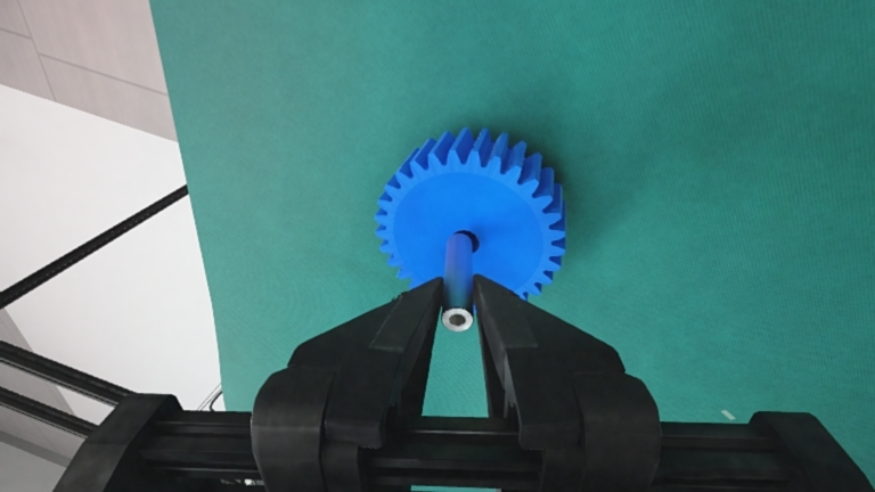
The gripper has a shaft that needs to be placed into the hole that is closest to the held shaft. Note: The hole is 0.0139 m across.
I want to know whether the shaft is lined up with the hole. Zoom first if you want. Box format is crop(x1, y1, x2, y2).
crop(370, 170, 500, 300)
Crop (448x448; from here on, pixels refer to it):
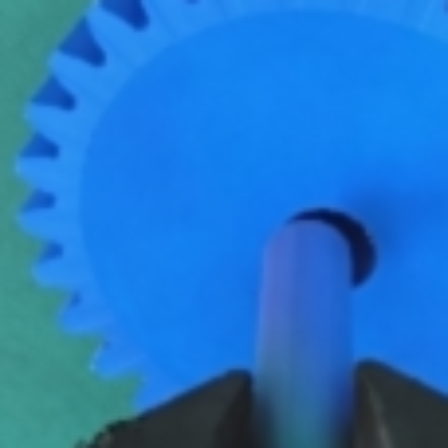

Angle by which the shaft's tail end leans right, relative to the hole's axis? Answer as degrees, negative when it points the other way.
10

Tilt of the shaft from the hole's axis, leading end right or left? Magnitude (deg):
10 degrees left

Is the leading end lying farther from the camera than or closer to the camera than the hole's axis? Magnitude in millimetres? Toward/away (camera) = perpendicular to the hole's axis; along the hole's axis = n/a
5 mm closer

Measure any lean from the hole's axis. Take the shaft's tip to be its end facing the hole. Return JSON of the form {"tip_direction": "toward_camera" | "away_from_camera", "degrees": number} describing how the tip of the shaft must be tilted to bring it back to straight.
{"tip_direction": "toward_camera", "degrees": 6}

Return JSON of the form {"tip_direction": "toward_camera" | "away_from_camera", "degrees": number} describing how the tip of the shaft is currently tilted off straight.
{"tip_direction": "away_from_camera", "degrees": 6}

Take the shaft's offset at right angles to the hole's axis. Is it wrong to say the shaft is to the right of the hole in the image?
Yes
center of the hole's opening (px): (326, 251)
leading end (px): (307, 255)
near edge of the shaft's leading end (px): (319, 219)
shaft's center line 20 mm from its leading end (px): (305, 338)
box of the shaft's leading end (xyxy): [264, 218, 350, 291]
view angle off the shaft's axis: 32 degrees
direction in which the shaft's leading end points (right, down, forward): [0.06, -0.53, 0.84]
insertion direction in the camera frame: [0.25, -0.56, 0.79]
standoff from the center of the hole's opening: 9 mm
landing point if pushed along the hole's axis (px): (320, 220)
